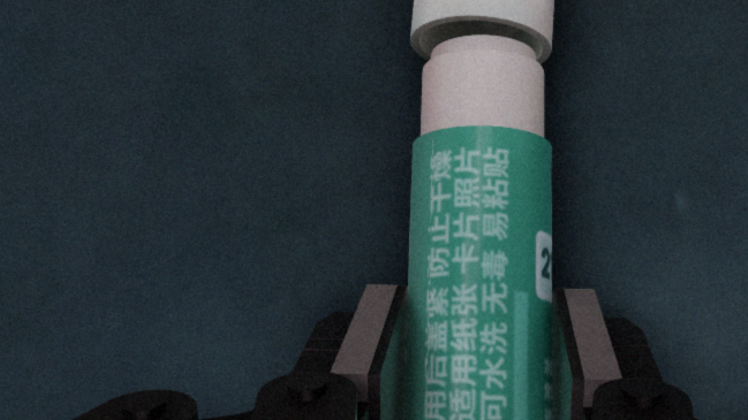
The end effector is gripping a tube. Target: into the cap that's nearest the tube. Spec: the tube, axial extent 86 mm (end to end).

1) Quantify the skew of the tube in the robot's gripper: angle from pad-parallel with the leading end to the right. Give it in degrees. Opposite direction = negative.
0
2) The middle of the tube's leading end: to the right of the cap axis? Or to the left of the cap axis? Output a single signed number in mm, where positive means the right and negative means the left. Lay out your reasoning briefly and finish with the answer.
Leading end at [483, 56], cap at [480, 47]
Gap along the axis ≈ 1.6 mm
Pushed straight in, it lands at [484, 47]
Its miss has a component of 3.4 px to the right
Scale that way ≈ 5.65 px/mm
Offset = 3.4 / 5.65 = 0.6 mm
Final answer: +0.6
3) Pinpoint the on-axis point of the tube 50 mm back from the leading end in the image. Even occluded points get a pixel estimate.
[479, 339]
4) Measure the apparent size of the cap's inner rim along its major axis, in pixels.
122 px
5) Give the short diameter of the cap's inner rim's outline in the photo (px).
50 px
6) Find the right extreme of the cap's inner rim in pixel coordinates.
[542, 52]
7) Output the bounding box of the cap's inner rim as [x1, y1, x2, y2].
[419, 20, 541, 71]
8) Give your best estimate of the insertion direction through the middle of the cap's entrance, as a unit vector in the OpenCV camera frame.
[0.07, -0.97, 0.23]
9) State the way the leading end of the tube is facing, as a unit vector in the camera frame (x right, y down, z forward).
[0.01, -0.97, 0.22]
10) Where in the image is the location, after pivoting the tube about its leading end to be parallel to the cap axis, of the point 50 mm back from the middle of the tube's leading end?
[463, 338]
